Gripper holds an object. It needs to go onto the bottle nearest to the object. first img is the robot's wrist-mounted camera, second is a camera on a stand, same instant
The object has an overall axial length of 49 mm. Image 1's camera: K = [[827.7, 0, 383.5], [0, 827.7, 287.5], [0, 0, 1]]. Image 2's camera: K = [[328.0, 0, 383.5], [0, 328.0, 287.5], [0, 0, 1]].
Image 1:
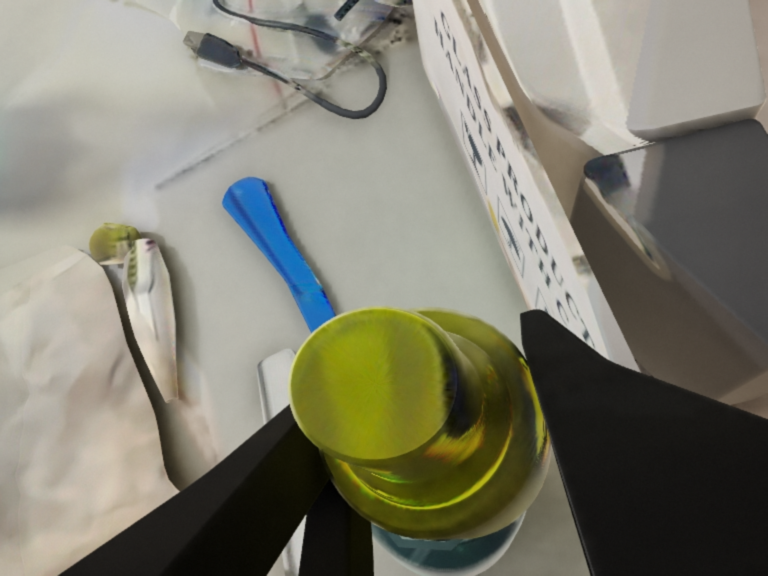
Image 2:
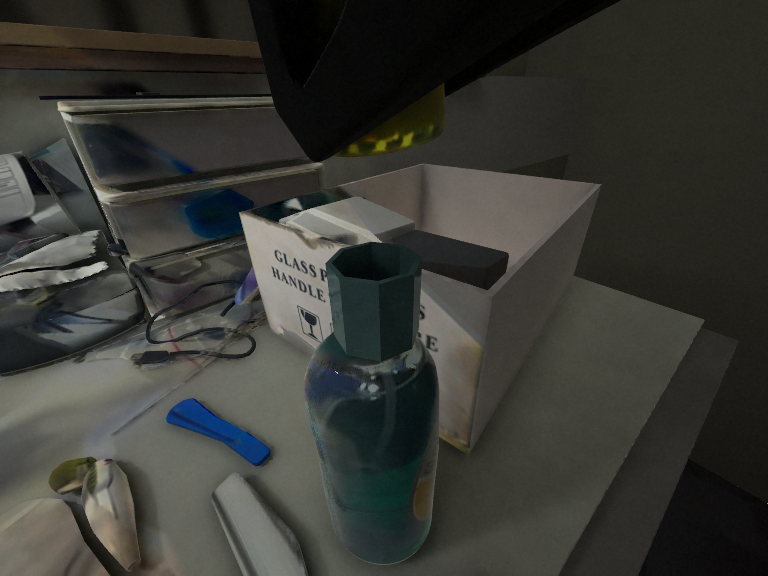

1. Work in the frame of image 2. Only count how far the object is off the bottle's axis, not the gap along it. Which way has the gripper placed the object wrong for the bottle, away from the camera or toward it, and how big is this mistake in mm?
Away from the camera, 6.9 mm.
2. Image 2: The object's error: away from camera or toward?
Away from the camera.
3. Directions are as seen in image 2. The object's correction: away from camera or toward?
Toward the camera.
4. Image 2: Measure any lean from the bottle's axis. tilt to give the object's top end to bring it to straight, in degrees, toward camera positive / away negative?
-5°
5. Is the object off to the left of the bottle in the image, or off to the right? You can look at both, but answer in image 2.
It's off to the right.
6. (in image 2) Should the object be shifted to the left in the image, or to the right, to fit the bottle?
It should be shifted to the left.
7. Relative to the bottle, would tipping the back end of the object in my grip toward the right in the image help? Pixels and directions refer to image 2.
Yes
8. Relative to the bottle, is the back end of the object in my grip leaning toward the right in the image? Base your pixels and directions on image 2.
No
